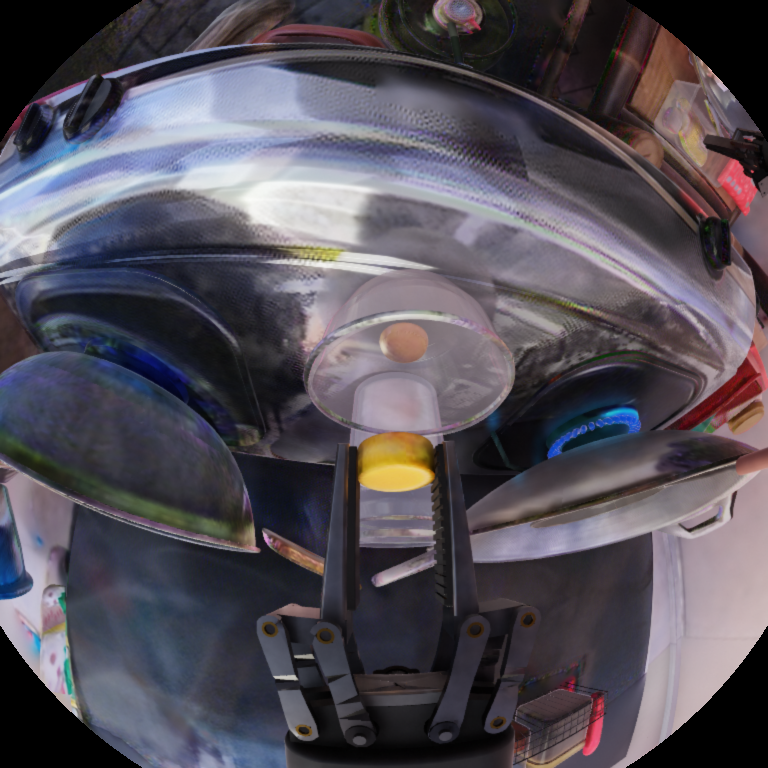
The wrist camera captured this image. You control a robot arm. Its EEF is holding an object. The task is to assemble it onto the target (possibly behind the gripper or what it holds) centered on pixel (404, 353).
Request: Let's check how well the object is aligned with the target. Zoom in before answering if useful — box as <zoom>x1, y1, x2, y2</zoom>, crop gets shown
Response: <zoom>270, 330, 500, 560</zoom>
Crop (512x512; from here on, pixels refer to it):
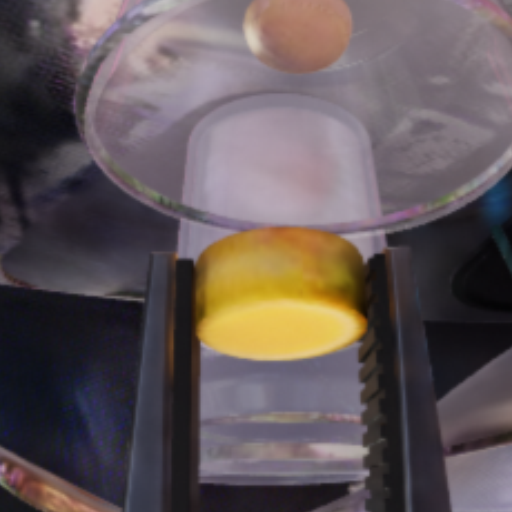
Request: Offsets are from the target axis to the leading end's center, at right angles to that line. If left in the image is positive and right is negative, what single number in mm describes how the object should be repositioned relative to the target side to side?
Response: -5.0 mm
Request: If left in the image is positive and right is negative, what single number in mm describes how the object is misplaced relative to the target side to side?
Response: +5.0 mm
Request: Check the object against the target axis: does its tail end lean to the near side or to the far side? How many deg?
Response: Near side, 5°
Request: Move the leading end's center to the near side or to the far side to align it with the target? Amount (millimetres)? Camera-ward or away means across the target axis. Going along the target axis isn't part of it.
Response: Near side, 7.1 mm
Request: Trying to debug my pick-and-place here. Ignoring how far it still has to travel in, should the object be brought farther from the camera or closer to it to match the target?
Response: Closer
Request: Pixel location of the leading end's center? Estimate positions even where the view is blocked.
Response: [279, 265]
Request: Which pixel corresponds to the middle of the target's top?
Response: [300, 51]
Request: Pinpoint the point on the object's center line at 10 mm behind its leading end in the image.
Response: [279, 313]
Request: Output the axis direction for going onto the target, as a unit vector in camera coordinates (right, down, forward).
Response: [0.01, -0.83, 0.56]
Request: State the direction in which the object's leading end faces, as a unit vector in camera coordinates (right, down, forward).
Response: [0.01, -0.77, 0.63]
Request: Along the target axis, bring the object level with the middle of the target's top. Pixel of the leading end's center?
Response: [278, 72]
